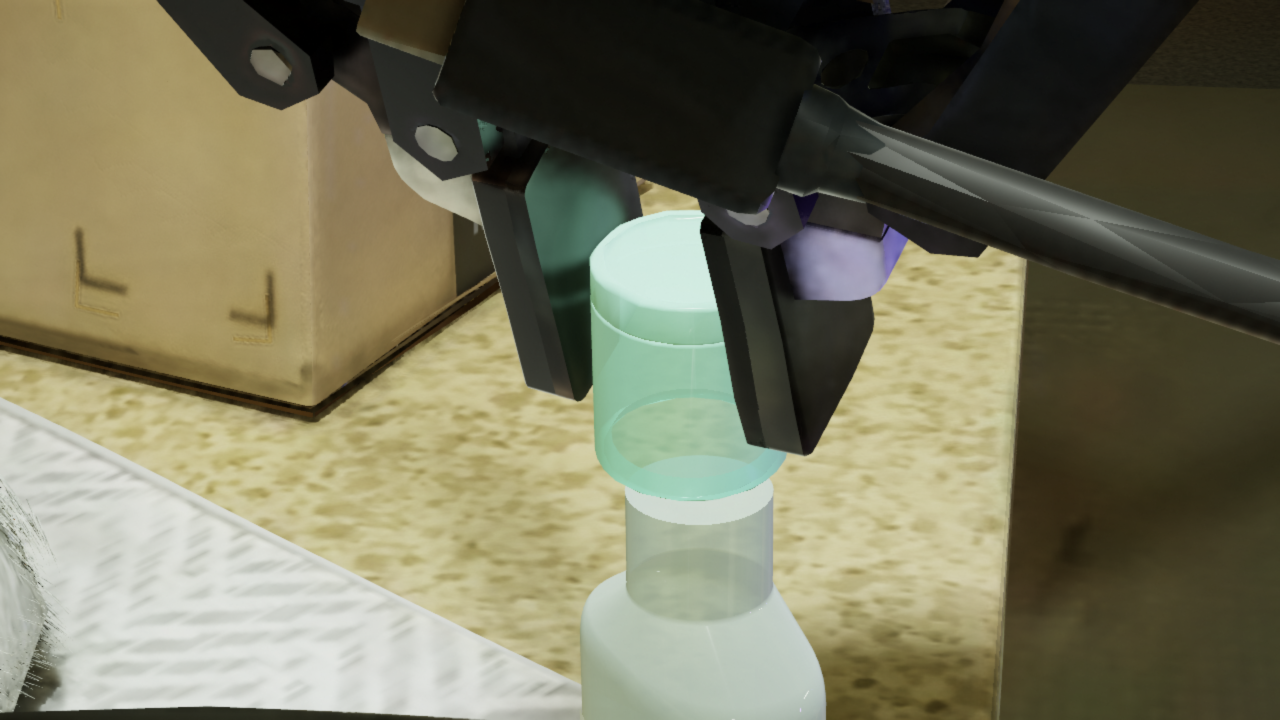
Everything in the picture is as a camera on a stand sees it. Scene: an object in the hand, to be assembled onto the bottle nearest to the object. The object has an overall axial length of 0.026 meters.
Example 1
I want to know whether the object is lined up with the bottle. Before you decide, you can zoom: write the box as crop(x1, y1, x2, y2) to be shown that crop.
crop(430, 160, 880, 610)
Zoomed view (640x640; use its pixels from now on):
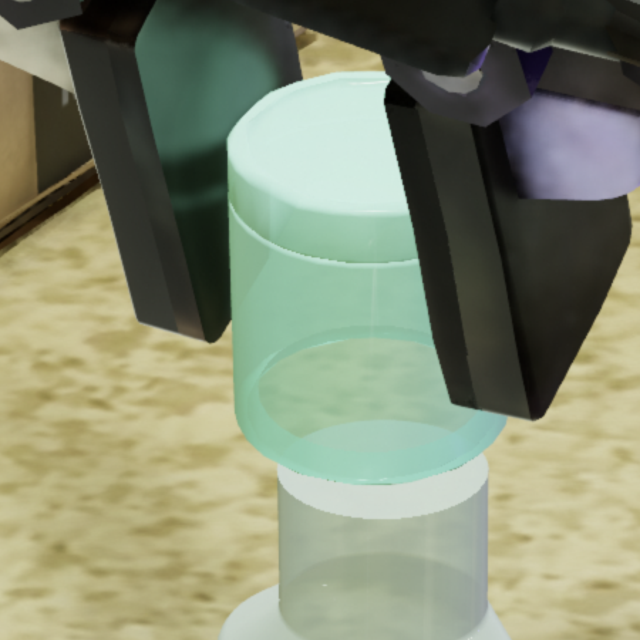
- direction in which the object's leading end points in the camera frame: [0.02, 0.85, 0.53]
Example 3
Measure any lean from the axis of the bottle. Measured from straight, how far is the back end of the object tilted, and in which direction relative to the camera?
7°, toward the camera
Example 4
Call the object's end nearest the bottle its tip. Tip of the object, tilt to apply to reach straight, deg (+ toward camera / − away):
7°
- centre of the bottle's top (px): (382, 468)
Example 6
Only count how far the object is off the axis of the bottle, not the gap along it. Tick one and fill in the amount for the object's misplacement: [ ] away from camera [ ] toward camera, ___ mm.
Toward camera, 1.6 mm
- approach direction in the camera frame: [0.02, 0.91, 0.42]
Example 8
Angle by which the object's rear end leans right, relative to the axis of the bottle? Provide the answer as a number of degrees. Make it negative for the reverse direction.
0
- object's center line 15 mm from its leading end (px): (370, 252)
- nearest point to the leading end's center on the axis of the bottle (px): (382, 399)
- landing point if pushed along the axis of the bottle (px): (372, 477)
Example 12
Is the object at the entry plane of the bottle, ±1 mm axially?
no
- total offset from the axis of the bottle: 1.8 mm
